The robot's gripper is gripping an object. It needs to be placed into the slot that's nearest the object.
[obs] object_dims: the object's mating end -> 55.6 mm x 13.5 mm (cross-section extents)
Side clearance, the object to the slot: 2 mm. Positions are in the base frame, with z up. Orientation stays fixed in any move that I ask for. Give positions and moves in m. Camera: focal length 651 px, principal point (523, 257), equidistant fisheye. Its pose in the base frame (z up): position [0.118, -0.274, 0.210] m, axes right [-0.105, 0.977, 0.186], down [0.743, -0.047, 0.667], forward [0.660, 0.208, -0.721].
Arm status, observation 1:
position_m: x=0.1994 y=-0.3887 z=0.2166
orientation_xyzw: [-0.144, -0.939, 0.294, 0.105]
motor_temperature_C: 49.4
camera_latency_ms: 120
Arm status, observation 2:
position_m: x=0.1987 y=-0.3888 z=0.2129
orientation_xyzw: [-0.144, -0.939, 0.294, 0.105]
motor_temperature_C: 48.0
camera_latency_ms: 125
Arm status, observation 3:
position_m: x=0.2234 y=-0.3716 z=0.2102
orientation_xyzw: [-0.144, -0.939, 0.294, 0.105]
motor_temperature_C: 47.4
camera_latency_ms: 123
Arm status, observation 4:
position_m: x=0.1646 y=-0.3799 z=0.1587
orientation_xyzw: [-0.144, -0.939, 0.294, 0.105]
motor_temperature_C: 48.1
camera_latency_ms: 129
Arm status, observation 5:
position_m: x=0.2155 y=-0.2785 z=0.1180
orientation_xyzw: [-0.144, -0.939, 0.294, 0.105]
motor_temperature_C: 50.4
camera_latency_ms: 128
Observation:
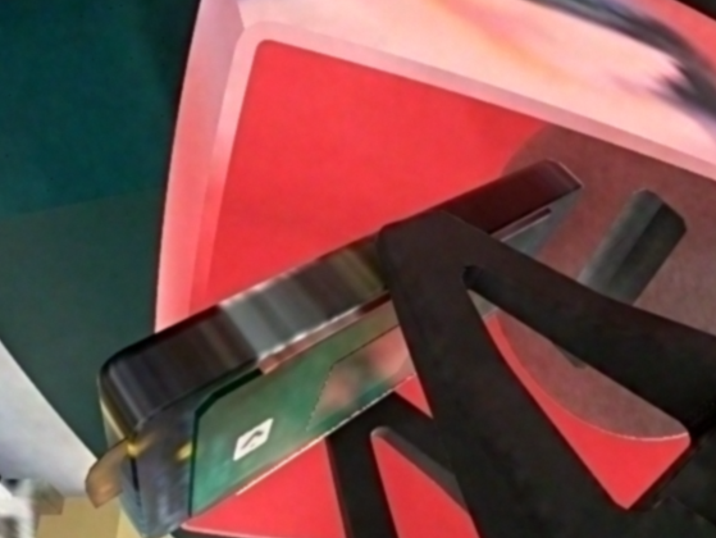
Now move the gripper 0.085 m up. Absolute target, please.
x=0.2155 y=-0.2785 z=0.2030

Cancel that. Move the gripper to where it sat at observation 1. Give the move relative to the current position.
x=-0.0161 y=-0.1102 z=0.0986

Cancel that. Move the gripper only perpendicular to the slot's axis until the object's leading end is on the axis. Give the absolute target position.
x=0.2226 y=-0.2688 z=0.1344
